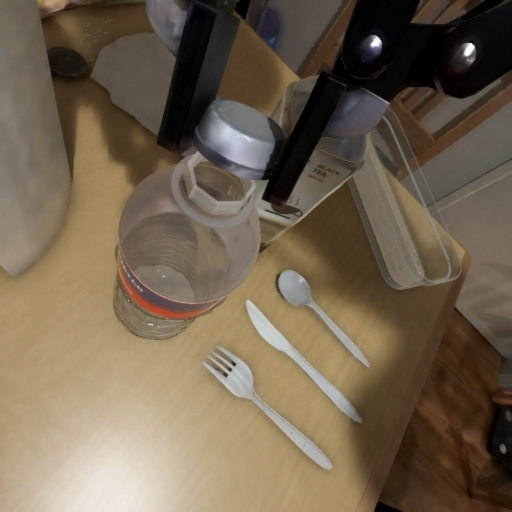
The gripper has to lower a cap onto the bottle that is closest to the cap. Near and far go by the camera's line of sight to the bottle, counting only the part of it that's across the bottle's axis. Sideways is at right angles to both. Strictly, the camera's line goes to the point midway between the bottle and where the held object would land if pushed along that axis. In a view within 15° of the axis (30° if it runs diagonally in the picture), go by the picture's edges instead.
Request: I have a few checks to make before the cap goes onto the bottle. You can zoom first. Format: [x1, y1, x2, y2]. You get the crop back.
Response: [160, 90, 300, 230]
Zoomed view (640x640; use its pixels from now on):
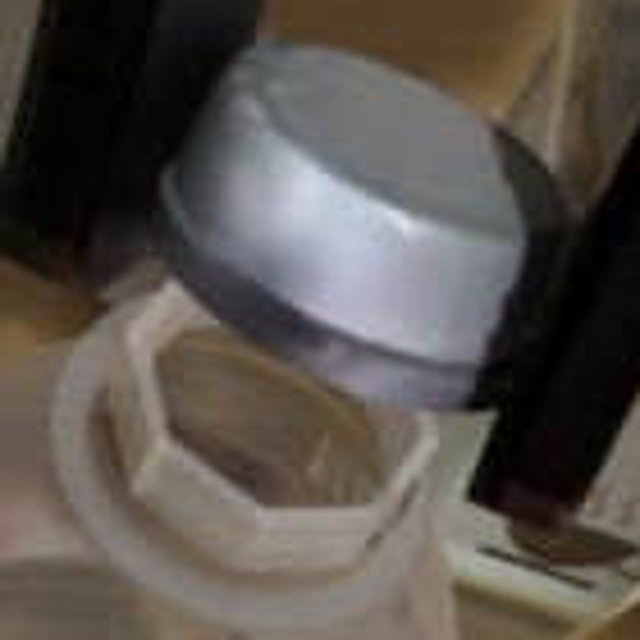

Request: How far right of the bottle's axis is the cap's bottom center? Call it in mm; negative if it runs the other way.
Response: 0.6

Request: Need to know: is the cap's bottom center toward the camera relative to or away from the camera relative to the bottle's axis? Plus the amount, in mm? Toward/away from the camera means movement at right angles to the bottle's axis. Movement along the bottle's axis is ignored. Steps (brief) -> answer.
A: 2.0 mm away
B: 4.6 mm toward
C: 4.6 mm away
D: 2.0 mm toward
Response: Bottom at (351, 287), bottle at (288, 385)
Gap along the axis ≈ 7.4 mm
Pushed straight on, it lands at (318, 347)
Its miss has a component of 47.4 px away from the camera
Scale that way ≈ 10.39 px/mm
Offset = 47.4 / 10.39 = 4.6 mm
Answer: C

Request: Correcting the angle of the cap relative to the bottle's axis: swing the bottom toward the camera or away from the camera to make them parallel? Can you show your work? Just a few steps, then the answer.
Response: Bottom at (351, 287)
10 mm back along its center line: (403, 157)
If it were straight, that would be at (402, 193)
The difference has a component of 41.0 px away from the camera
At about 10.68 px/mm, that's 41.0 / 10.68 = 3.8 mm
Its rear end leans asin(3.8 / 10) = 22° that way, so its bottom points toward the camera
Answer: Away
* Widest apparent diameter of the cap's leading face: 421 px
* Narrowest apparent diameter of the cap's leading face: 177 px
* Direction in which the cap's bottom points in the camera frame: [-0.39, 0.68, 0.62]
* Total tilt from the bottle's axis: 24 degrees
